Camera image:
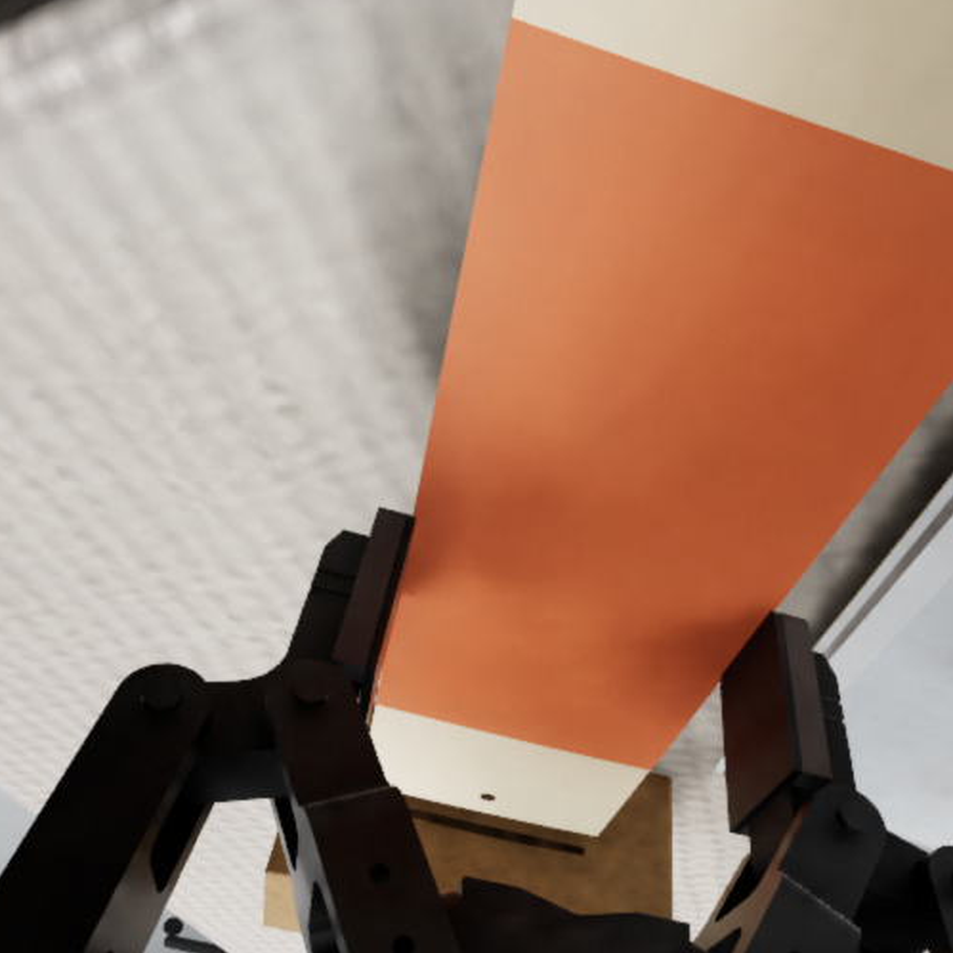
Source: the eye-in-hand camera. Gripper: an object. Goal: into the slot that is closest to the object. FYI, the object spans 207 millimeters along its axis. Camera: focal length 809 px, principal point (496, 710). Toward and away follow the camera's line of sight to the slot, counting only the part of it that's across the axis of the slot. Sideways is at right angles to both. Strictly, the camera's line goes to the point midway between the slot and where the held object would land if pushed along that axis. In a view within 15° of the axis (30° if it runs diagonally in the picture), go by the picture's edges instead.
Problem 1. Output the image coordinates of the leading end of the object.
(480, 810)
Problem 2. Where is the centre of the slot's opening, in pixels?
(471, 827)
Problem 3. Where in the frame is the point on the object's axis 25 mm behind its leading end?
(501, 765)
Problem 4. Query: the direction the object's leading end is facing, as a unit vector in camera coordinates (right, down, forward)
[-0.23, 0.55, 0.80]
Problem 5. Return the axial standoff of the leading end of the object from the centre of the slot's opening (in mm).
16.3
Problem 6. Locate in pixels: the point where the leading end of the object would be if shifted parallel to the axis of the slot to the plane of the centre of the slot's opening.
(468, 835)
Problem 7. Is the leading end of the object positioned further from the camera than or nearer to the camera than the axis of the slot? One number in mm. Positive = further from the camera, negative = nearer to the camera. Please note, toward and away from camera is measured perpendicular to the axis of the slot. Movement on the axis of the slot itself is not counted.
-2.9
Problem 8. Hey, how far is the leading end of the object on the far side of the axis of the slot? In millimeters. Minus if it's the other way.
-2.9
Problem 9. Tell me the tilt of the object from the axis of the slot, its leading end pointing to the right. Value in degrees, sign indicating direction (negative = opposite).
1
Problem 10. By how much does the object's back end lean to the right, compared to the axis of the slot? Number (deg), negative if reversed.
-1
